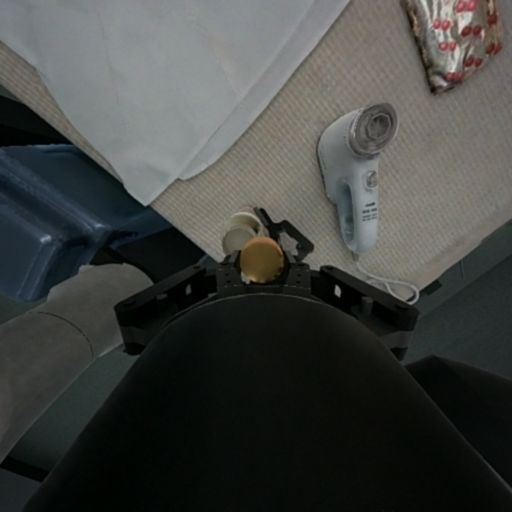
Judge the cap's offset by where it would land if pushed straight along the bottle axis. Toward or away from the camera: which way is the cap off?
Away from the camera

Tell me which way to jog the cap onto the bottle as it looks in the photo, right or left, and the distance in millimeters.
Left, 24 millimeters

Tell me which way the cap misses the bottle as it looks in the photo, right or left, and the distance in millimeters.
Right, 24 millimeters

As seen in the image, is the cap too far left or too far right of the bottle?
Too far right
